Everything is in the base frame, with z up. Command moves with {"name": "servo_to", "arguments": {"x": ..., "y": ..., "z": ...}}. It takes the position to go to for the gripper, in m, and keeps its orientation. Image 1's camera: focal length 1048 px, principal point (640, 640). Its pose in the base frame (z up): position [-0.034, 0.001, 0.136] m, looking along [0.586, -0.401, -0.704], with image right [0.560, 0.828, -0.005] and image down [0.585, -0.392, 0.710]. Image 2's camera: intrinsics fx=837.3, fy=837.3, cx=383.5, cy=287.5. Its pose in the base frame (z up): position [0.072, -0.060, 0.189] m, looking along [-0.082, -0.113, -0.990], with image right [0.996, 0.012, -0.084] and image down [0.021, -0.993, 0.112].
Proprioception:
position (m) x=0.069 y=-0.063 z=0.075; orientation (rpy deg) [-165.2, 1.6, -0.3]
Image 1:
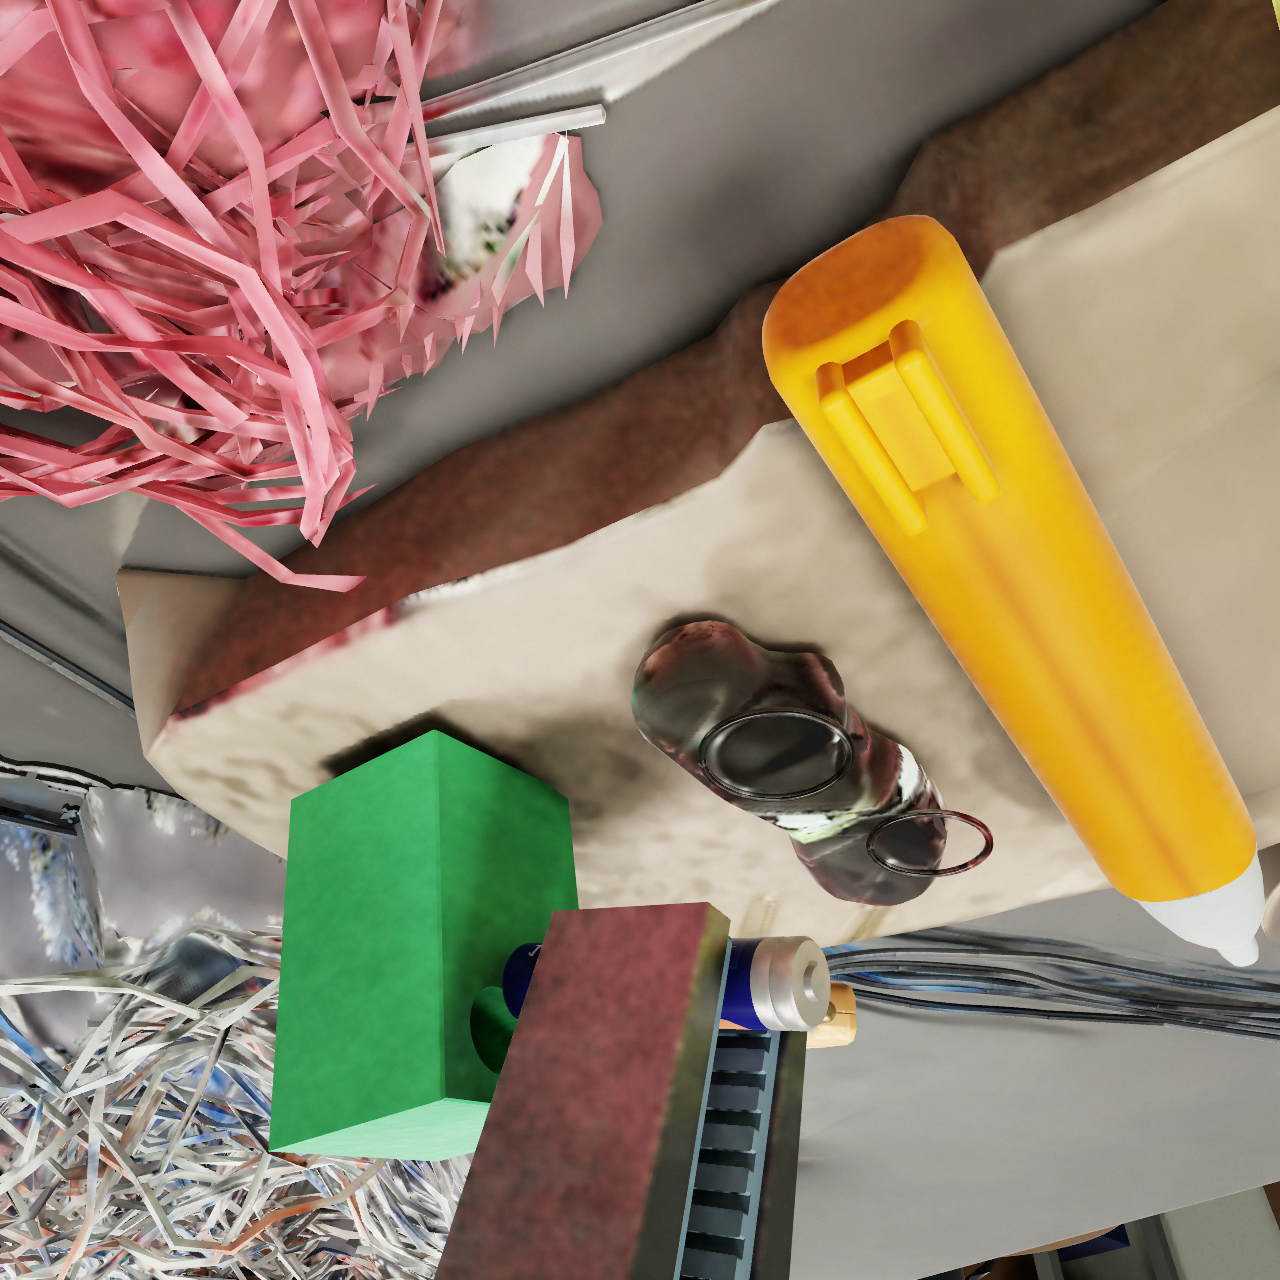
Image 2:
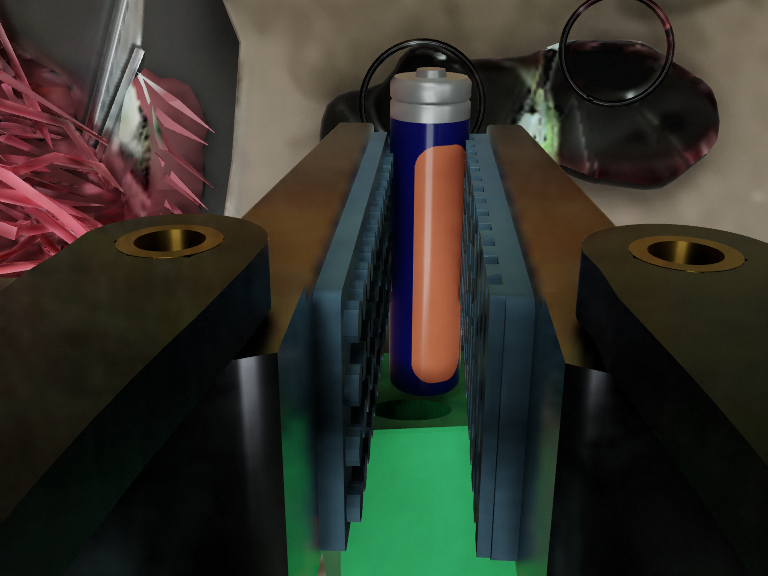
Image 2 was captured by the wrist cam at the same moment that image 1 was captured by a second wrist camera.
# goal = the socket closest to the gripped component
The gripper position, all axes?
x=0.069 y=-0.063 z=0.075

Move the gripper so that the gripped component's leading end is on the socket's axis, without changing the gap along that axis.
{"name": "servo_to", "arguments": {"x": 0.067, "y": -0.063, "z": 0.082}}
